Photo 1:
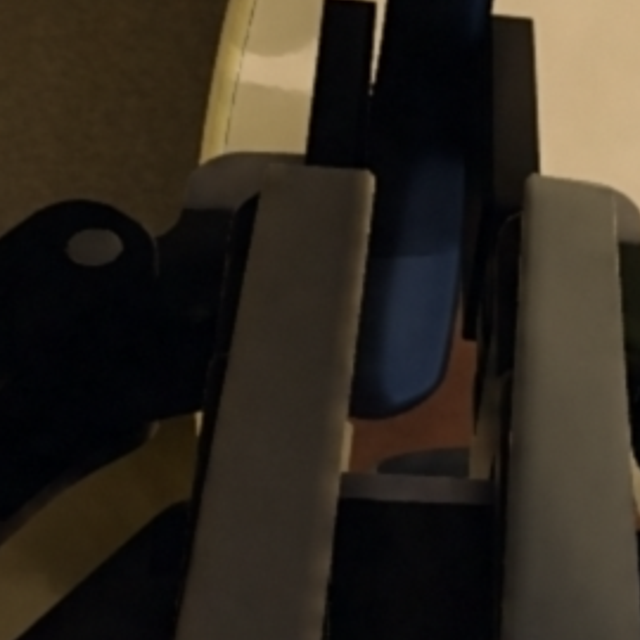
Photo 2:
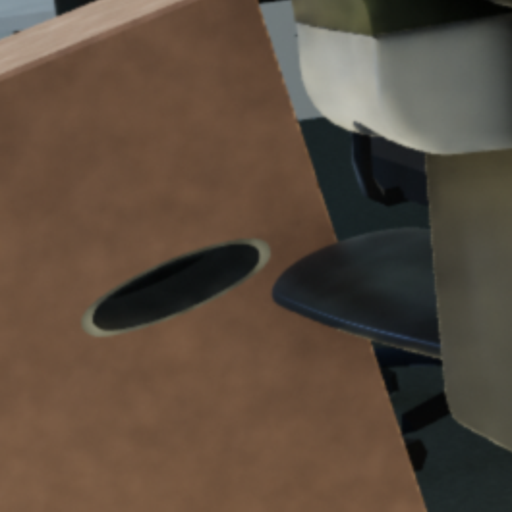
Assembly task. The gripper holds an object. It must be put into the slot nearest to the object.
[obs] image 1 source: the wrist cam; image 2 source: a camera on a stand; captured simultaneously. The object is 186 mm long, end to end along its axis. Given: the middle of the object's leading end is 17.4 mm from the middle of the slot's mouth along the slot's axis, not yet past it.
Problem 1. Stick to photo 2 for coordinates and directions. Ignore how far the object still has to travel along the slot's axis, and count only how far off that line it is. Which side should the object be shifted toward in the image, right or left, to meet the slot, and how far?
Left, 11.9 mm
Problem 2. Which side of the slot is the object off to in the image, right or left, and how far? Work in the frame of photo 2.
Right, 11.9 mm
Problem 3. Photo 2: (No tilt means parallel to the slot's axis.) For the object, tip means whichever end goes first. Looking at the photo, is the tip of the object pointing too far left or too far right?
It's pointing too far left.
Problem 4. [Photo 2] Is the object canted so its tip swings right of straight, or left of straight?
Left
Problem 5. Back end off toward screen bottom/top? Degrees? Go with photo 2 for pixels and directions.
Toward screen top, 5°
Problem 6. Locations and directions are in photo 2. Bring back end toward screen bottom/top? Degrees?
Toward screen bottom, 5°
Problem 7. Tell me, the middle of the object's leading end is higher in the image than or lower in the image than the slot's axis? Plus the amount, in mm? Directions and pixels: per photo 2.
Higher, 6.7 mm
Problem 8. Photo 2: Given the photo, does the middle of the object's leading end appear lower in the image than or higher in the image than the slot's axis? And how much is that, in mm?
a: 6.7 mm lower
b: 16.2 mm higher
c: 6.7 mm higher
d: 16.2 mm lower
c
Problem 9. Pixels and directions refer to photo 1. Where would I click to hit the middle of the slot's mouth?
(443, 465)
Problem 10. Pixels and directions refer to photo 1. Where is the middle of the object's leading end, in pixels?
(379, 414)
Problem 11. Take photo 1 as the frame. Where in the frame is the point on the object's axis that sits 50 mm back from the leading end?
(408, 198)
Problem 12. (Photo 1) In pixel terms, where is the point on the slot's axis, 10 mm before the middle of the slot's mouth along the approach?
(452, 426)
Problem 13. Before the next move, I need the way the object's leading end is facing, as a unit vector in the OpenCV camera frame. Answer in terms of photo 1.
[-0.17, 0.69, 0.70]
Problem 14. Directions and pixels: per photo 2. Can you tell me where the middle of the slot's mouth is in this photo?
(176, 286)
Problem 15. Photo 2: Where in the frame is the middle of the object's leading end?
(320, 257)
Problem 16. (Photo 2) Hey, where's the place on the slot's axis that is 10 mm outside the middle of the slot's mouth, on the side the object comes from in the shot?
(202, 305)
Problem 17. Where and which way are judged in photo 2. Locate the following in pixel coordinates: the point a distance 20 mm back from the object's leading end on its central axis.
(393, 279)
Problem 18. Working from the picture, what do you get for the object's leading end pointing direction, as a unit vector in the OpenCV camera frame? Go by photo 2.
[-0.27, -0.11, 0.96]
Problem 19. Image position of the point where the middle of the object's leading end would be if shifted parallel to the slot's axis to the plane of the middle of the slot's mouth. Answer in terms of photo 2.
(268, 228)
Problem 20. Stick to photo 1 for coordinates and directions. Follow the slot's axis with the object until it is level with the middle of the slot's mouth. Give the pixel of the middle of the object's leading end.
(367, 484)
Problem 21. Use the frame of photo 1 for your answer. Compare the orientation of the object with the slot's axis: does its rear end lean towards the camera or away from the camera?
Towards
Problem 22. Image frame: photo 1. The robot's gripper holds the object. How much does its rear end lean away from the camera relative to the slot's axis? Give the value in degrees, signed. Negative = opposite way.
-5
